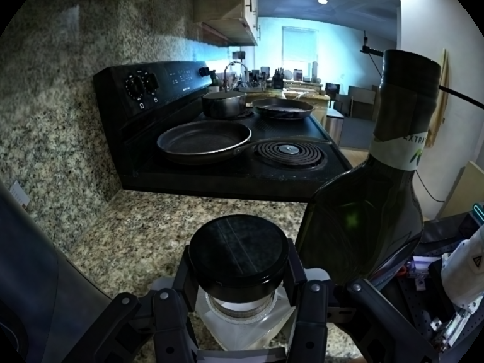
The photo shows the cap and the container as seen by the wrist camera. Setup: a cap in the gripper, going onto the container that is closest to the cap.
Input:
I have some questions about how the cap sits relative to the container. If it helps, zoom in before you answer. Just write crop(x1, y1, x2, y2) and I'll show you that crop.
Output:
crop(170, 200, 320, 350)
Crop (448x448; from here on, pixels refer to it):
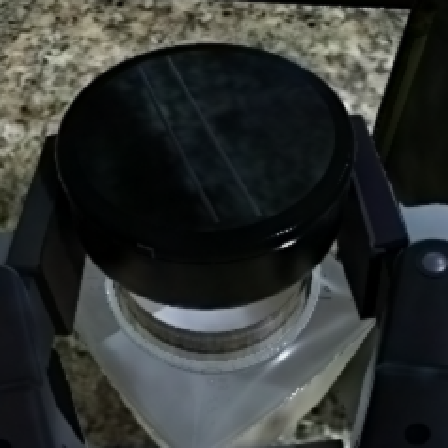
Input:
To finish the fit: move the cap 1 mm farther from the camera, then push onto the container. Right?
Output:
No. Tilt the cap's back end 7.6 degrees closer to the camera, pivoting on its leading end. Then make that move, and slide it straight on.
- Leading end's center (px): (207, 194)
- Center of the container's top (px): (211, 242)
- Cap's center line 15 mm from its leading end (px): (205, 143)
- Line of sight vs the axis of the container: 26.9 degrees
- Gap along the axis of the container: 24 mm
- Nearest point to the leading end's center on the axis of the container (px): (208, 190)
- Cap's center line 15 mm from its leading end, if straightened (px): (205, 151)
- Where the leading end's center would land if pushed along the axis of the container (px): (210, 246)
